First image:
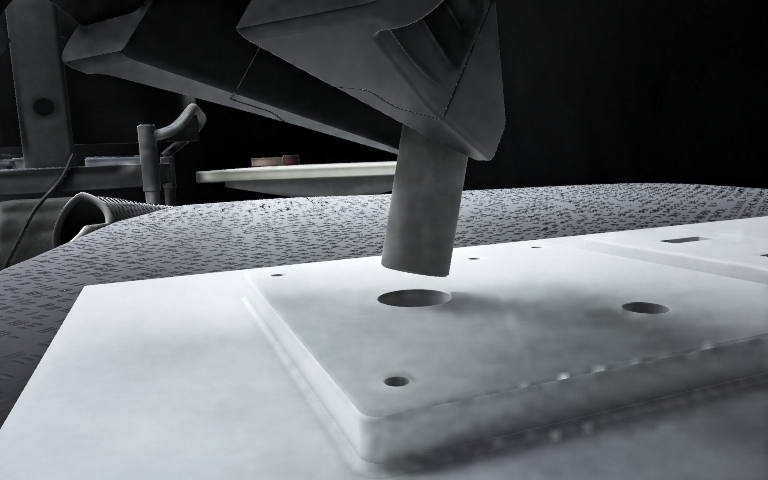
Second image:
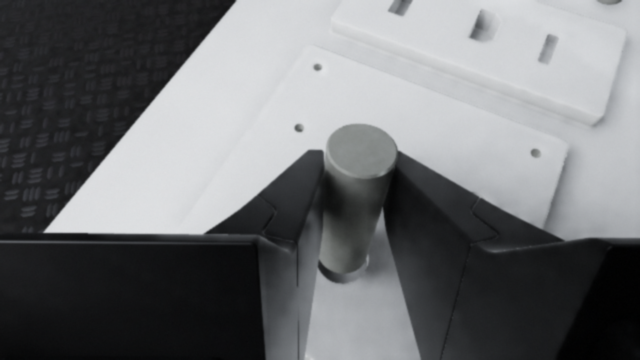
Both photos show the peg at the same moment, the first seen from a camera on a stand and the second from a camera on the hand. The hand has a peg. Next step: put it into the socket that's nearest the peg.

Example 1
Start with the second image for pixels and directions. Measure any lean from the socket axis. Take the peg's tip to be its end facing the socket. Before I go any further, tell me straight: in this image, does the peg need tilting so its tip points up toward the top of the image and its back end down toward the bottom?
Yes
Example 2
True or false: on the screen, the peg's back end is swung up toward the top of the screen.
True
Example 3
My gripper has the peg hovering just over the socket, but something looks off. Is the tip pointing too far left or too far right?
Too far left.
